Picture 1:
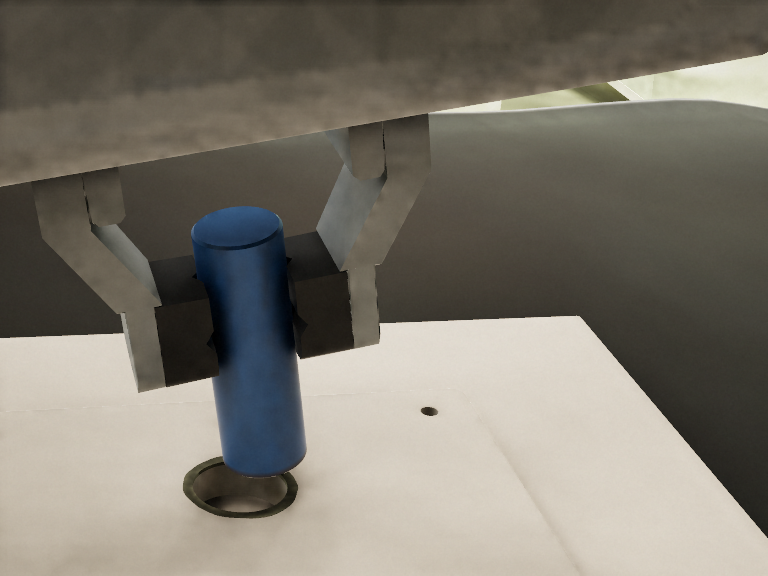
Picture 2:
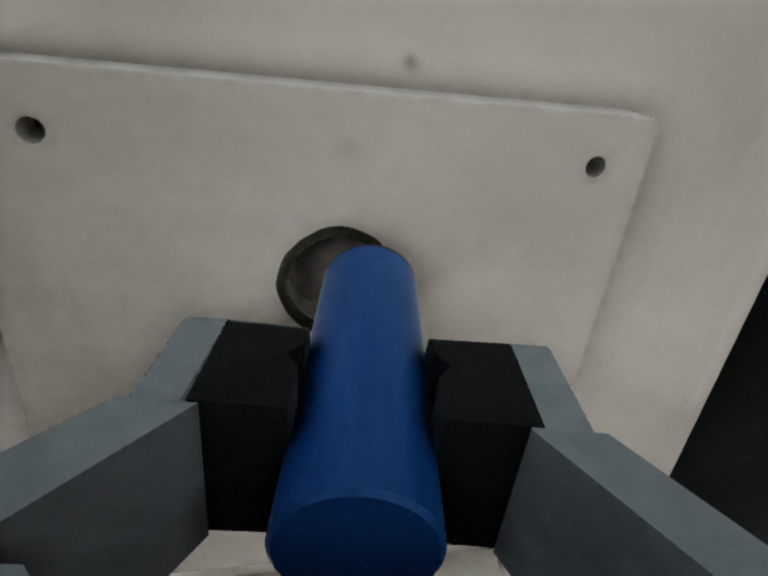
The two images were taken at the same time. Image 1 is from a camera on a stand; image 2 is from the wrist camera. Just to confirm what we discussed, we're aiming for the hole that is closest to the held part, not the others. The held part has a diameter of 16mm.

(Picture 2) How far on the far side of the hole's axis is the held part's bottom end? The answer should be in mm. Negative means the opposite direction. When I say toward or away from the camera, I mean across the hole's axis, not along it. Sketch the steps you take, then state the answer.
Picture 2: leading end at [369, 285], hole at [337, 283]
Picture 1: leading end at [265, 454], hole at [240, 485]
Let g be the gap along the axis, d the offset away from picture 2's camera, and s the offset to the right in picture 2
s ≈ 5.4 mm
In picture 2 it looks 1.5 mm out along the axis: 0.46 g + 0.89 d - 0.06 s = 1.5
In picture 1 it looks 6.2 mm out along the axis: 0.84 g - 0.46 d + 0.27 s = 6.2
Solving: g = 5.3 mm, d = -0.7 mm
Answer: -0.7
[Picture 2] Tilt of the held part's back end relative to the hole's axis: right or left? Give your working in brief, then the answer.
Leading end at [369, 285]
30 mm back along its center line: [363, 404]
If it were straight, that would be at [407, 397]
The difference has a component of 44.8 px left
At about 8.33 px/mm, that's 44.8 / 8.33 = 5.4 mm
Its back end leans asin(5.4 / 30) = 10° that way, so its leading end points right
Answer: left
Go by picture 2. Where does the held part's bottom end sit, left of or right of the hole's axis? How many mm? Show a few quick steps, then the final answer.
Leading end at [369, 285], hole at [337, 283]
Gap along the axis ≈ 5.2 mm
Pushed straight in, it lands at [365, 272]
Its miss has a component of 29.9 px right
Scale that way ≈ 5.52 px/mm
Offset = 29.9 / 5.52 = 5.4 mm
Answer: 5.4 mm right
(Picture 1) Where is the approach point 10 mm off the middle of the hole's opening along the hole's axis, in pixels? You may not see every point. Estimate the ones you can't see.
[243, 440]
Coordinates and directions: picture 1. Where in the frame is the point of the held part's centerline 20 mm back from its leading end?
[253, 365]
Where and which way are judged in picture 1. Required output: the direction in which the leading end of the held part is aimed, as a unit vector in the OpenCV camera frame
[0.06, 0.86, 0.50]
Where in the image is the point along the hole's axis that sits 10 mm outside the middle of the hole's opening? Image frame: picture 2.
[343, 310]
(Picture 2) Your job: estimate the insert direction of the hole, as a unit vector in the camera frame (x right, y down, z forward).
[-0.18, -0.45, 0.87]
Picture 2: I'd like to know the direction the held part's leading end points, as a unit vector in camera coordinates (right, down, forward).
[0.00, -0.48, 0.88]
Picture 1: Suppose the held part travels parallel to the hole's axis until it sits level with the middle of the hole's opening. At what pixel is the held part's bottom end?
[263, 477]
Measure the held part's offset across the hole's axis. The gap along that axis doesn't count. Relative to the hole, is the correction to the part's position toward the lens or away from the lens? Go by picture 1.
Toward the lens
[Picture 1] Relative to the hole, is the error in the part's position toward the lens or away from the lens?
Away from the lens
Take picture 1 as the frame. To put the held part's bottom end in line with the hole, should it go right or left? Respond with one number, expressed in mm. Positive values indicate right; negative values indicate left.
-4.3
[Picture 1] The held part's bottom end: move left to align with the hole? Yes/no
yes
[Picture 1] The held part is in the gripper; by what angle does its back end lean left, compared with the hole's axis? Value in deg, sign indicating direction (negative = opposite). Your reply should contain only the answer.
9
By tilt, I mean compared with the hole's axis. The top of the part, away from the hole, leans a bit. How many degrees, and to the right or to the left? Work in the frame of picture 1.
9° to the left
